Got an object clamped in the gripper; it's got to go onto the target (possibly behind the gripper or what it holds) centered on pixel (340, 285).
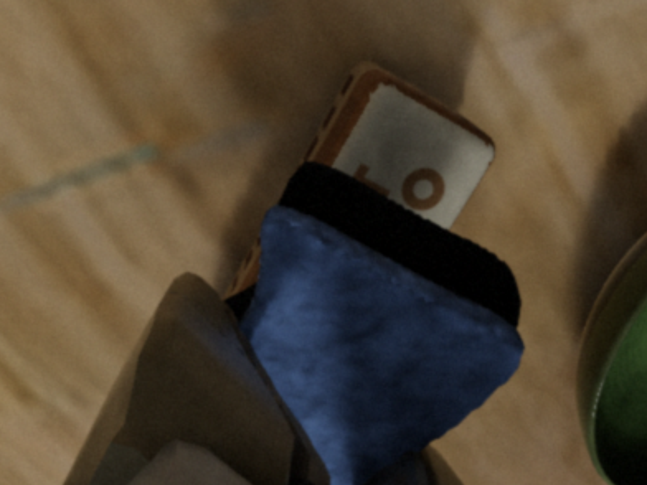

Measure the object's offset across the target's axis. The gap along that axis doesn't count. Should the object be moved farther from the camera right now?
Yes

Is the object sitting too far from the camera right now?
No

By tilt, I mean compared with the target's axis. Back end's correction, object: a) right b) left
a

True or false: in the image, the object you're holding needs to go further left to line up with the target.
False

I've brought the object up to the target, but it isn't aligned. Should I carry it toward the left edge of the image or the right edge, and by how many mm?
The right edge, 8 mm

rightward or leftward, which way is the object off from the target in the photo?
leftward
